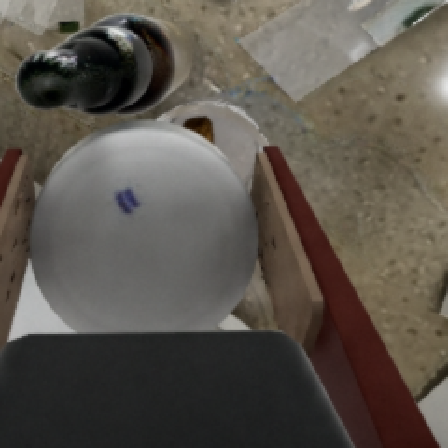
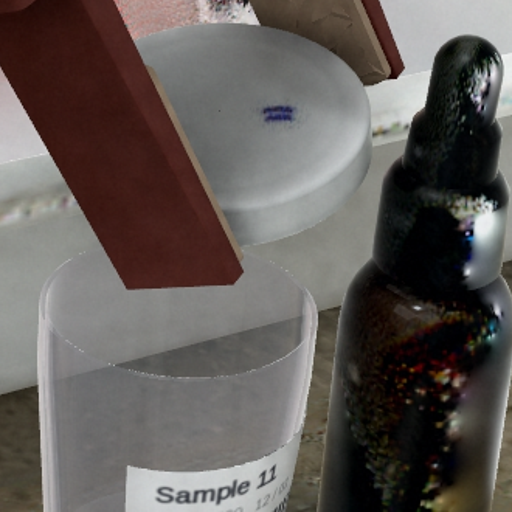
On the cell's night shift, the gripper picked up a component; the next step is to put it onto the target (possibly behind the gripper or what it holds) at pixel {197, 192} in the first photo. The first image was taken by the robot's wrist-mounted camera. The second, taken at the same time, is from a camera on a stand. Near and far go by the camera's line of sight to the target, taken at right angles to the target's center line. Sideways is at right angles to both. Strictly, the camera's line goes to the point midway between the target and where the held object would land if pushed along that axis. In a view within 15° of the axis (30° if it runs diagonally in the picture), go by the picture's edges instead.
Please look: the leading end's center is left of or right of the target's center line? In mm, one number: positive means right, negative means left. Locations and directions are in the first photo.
-10
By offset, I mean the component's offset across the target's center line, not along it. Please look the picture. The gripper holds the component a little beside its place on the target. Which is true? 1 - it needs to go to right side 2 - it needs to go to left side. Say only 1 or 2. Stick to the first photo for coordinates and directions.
1
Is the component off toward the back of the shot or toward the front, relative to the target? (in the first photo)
Toward the back
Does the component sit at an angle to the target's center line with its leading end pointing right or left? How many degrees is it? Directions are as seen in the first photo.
left, 12 deg
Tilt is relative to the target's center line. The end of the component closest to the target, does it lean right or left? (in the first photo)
It leans left.
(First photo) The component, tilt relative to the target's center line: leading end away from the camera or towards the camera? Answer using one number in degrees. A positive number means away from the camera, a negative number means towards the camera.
5
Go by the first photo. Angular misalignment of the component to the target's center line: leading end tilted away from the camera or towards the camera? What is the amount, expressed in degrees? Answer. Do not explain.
away, 5 deg
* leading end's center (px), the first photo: (144, 226)
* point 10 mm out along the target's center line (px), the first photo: (194, 204)
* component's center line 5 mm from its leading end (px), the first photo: (144, 235)
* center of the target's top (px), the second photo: (179, 304)
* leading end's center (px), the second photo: (219, 149)
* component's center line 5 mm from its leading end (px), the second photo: (218, 127)
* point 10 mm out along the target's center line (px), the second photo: (183, 256)
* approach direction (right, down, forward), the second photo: [-0.10, 0.89, 0.45]
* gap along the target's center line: 27 mm
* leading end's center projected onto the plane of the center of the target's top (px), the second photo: (208, 279)
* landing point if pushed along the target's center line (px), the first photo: (162, 190)
